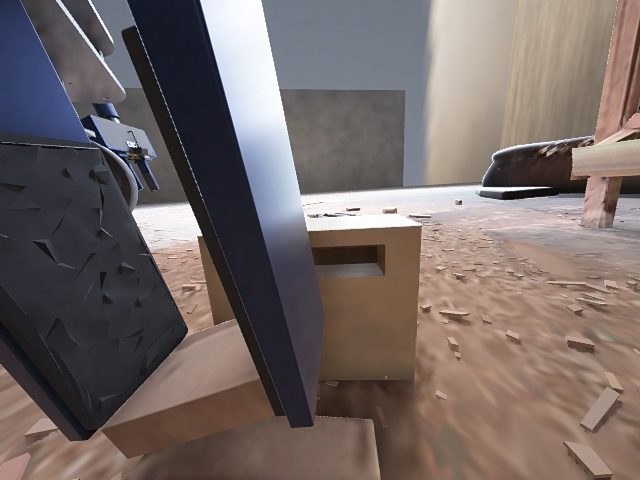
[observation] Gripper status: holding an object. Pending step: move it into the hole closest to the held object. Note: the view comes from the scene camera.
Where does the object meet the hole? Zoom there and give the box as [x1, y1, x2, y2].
[40, 130, 390, 480]
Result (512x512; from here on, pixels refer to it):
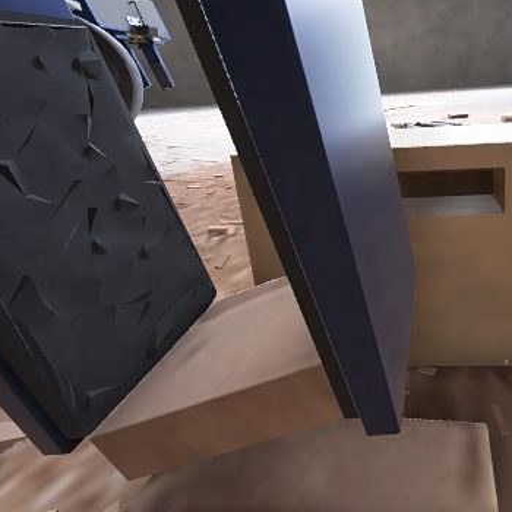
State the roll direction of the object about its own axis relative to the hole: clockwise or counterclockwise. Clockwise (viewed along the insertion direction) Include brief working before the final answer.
Across its leading end, its midline runs from (289, 272) to (309, 306)
Matched to the hole, that would run from (296, 271) to (303, 307)
So it's rolled about 20° counterclockwise
So: Counterclockwise
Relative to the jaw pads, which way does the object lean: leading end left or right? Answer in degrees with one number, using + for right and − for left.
-4
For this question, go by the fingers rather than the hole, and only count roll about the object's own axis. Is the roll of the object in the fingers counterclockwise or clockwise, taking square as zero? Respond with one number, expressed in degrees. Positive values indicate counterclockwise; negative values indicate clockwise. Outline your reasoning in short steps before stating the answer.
Across its leading end, its midline runs from (289, 272) to (309, 306)
Square in the fingers, that would run from (292, 271) to (306, 307)
So it's rolled about 10° counterclockwise
So: +10
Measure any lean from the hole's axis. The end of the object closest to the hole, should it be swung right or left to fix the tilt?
It should be swung right.
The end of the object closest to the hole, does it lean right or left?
It leans left.
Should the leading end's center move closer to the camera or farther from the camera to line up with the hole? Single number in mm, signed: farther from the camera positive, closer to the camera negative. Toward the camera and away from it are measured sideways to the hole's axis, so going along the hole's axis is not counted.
-17.5
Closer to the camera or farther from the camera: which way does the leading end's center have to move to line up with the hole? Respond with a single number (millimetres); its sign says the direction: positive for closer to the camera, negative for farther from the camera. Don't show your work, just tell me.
+17.5
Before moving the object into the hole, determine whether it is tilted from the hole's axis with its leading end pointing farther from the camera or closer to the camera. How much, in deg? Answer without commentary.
2° closer
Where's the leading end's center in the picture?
(299, 289)
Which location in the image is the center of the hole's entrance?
(429, 193)
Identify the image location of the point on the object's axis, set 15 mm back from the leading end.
(262, 359)
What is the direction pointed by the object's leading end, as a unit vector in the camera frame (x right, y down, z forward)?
[0.03, -0.28, 0.96]
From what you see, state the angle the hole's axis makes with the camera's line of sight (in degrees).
19
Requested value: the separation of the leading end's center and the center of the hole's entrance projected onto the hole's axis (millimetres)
25.9
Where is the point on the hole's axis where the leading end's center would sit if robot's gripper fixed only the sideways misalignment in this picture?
(431, 242)
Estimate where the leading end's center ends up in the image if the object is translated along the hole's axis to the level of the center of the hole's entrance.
(337, 228)
